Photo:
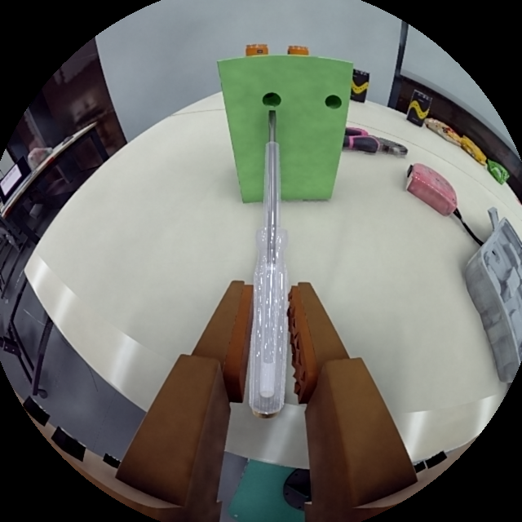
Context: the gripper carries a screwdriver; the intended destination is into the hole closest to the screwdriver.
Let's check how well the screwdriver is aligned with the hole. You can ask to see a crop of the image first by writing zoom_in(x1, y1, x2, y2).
zoom_in(230, 60, 330, 160)
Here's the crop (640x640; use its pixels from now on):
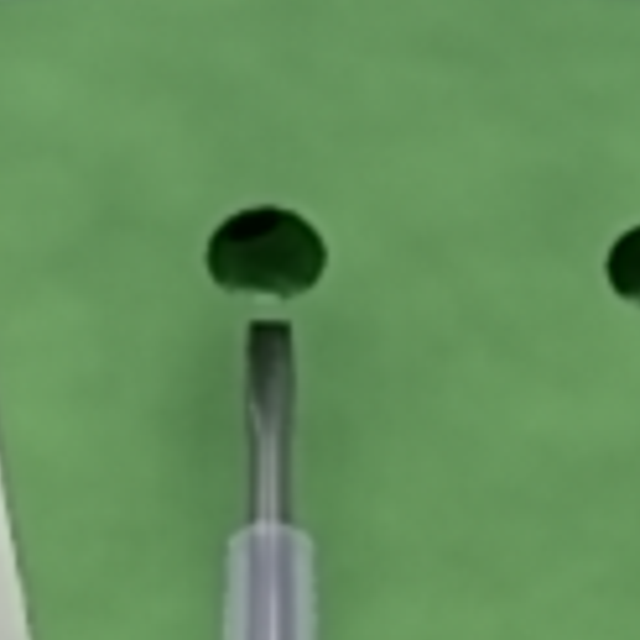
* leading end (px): (269, 321)
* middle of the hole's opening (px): (266, 256)
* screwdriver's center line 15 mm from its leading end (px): (270, 459)
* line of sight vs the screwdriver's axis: 41.2 degrees
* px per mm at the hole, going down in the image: 12.1
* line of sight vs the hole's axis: 12.0 degrees
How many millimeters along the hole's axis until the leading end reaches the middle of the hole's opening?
Unclear when looking along the axis: roughly 0 to 9 mm. A side view would settle it.
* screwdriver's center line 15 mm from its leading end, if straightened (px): (290, 374)
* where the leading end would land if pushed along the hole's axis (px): (267, 317)
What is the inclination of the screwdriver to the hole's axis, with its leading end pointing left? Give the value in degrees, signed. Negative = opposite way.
-3.5
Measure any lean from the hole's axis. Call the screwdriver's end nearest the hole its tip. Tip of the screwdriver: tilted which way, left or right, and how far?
3.5° to the right
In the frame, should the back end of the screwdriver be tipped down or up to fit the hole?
up
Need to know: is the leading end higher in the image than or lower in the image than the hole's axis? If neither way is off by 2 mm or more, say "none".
lower
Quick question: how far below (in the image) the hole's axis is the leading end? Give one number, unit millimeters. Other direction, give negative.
5.0
